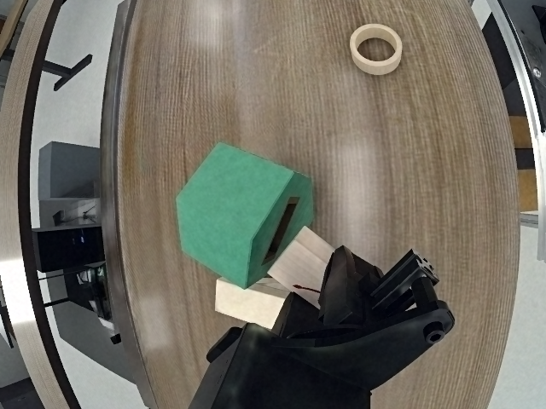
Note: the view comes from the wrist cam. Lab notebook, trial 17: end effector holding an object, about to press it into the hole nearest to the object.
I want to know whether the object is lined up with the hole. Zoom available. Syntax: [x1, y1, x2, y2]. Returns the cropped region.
[200, 150, 370, 320]
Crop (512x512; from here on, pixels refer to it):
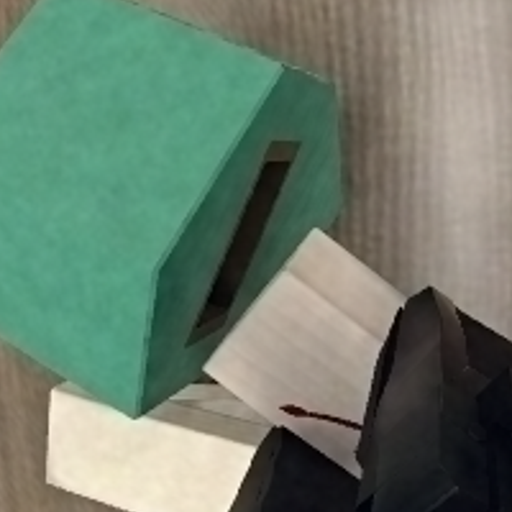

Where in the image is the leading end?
[256, 300]

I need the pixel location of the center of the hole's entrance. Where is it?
[244, 242]

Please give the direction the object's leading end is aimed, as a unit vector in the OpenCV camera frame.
[-0.79, -0.61, 0.11]

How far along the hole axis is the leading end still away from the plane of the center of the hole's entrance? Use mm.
6.2 mm

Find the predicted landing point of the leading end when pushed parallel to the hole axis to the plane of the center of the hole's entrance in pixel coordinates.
[223, 283]

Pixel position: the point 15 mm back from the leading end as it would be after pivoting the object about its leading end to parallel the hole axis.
[338, 341]

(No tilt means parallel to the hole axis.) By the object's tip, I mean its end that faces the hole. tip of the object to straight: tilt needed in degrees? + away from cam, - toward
+13.1°

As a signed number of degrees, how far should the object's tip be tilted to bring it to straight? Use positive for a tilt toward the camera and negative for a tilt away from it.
-13.1°

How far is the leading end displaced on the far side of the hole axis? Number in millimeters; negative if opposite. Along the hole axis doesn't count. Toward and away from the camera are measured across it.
-0.1

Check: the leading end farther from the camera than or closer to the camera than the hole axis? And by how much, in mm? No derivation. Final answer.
0.1 mm closer

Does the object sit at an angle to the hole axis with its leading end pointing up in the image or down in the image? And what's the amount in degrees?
11.0° up

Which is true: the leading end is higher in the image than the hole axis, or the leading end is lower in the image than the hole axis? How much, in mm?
7.6 mm lower

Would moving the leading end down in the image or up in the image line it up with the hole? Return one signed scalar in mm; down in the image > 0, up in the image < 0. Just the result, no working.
-7.6

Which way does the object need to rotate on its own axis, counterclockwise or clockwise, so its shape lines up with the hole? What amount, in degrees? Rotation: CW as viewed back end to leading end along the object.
24.4° clockwise

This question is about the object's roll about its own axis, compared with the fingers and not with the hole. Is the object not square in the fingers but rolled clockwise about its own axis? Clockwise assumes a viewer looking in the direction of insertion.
No
